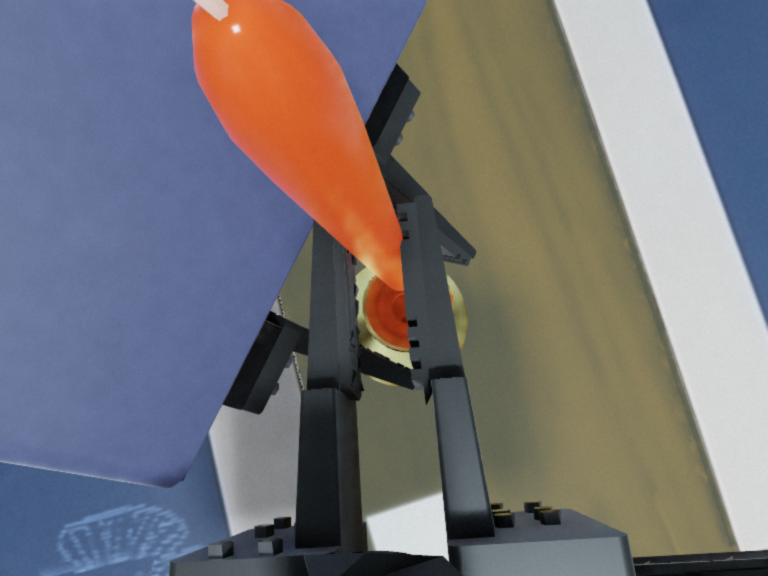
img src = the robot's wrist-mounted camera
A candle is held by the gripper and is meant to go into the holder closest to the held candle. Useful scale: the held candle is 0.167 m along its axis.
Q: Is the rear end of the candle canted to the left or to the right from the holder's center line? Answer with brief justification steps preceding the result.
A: Bottom at [400, 275]
50 mm back along its center line: [389, 259]
If it were straight, that would be at [404, 245]
The difference has a component of 15.6 px to the left
At about 3.62 px/mm, that's 15.6 / 3.62 = 4.3 mm
Its rear end leans asin(4.3 / 50) = 5° that way, so its bottom points to the right
Final answer: Left
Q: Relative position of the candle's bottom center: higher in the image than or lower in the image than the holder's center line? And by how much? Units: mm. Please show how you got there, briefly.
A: Bottom at [400, 275], holder at [407, 305]
Gap along the axis ≈ 4.5 mm
Pushed straight in, it lands at [399, 277]
Its miss has a component of 27.9 px toward the top of the picture
Scale that way ≈ 2.6 px/mm
Offset = 27.9 / 2.6 = 10.7 mm
Final answer: Higher, 10.7 mm
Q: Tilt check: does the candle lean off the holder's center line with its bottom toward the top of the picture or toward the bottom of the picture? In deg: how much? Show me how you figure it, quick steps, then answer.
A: Bottom at [400, 275]
50 mm back along its center line: [389, 259]
If it were straight, that would be at [404, 245]
The difference has a component of 14.2 px toward the bottom of the picture
At about 3.54 px/mm, that's 14.2 / 3.54 = 4.0 mm
Its rear end leans asin(4.0 / 50) = 5° that way, so its bottom points toward the top of the picture
Final answer: Up, 5°
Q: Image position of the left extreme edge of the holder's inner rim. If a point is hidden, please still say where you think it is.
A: [367, 305]
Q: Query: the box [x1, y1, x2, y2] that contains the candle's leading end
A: [384, 260, 415, 291]
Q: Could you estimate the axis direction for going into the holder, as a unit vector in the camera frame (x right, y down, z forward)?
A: [0.00, 0.14, 0.99]
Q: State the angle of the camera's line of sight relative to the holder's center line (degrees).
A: 7°
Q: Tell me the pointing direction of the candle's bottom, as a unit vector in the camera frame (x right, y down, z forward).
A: [0.09, 0.06, 0.99]
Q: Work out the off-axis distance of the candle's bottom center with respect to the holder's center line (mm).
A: 11.2 mm
